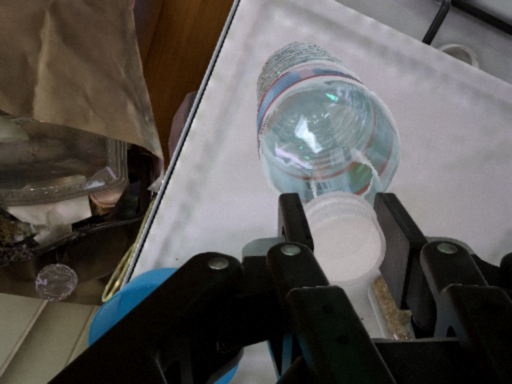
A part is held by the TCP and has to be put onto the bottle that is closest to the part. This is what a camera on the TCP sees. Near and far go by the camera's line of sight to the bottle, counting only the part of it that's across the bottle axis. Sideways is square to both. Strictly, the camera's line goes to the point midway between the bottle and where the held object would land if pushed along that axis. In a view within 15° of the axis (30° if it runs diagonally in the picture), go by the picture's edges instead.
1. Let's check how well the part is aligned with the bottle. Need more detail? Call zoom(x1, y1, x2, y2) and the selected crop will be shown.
zoom(240, 100, 440, 300)
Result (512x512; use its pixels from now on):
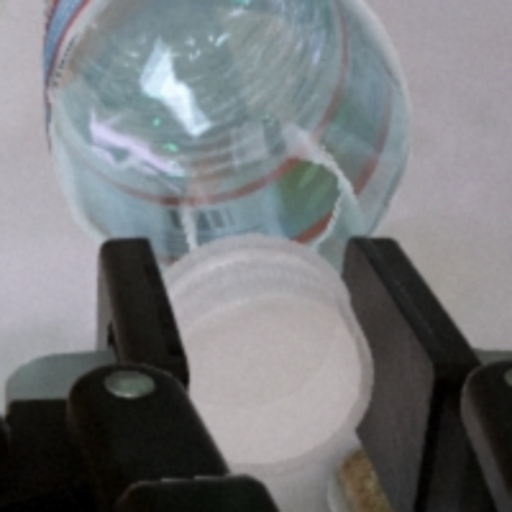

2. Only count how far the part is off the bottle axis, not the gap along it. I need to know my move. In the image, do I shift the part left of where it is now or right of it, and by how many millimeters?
Right of it, 9 mm

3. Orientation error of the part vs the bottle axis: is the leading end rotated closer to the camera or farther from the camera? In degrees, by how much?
closer, 2°

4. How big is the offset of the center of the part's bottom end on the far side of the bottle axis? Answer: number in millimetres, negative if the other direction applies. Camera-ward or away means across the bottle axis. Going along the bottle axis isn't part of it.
3

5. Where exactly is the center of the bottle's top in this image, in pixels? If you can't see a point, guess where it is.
x=279, y=239

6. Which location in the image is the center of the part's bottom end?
x=245, y=331

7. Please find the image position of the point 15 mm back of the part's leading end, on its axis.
x=266, y=391

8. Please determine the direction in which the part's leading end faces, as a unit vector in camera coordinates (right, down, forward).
[-0.02, -0.42, 0.91]

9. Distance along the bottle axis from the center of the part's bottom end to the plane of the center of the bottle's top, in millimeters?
16 mm

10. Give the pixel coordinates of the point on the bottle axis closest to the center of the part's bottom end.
x=302, y=288

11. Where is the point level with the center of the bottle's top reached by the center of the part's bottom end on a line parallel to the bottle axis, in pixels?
x=226, y=279
